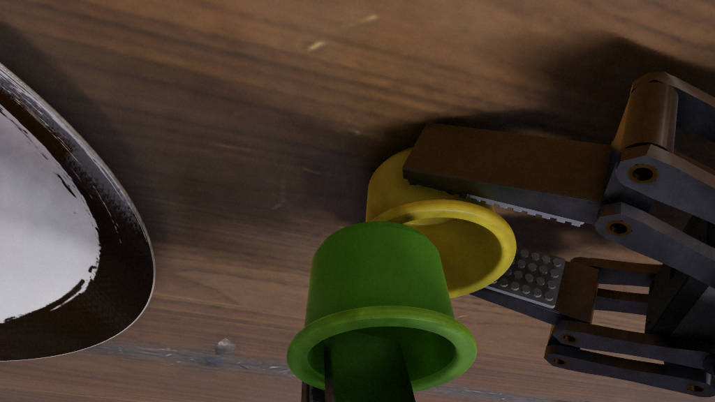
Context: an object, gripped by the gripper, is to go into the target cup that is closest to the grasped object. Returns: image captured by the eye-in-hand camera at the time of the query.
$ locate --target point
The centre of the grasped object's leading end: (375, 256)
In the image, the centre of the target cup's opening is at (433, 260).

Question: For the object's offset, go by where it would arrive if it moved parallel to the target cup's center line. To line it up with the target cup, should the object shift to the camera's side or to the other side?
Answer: the other side

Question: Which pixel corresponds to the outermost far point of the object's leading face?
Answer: (379, 287)

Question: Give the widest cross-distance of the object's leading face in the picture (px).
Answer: 116

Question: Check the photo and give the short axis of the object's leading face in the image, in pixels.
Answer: 67

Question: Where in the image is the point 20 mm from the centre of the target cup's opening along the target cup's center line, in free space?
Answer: (439, 314)

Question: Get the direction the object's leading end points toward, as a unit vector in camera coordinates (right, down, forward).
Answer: [-0.03, -0.75, 0.66]

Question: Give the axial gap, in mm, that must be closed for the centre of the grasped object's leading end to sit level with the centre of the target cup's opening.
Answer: 6.2 mm

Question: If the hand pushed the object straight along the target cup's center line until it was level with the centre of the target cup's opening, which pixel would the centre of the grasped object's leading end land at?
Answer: (374, 241)

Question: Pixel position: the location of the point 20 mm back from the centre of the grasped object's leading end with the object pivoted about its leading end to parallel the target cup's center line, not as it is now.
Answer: (376, 314)
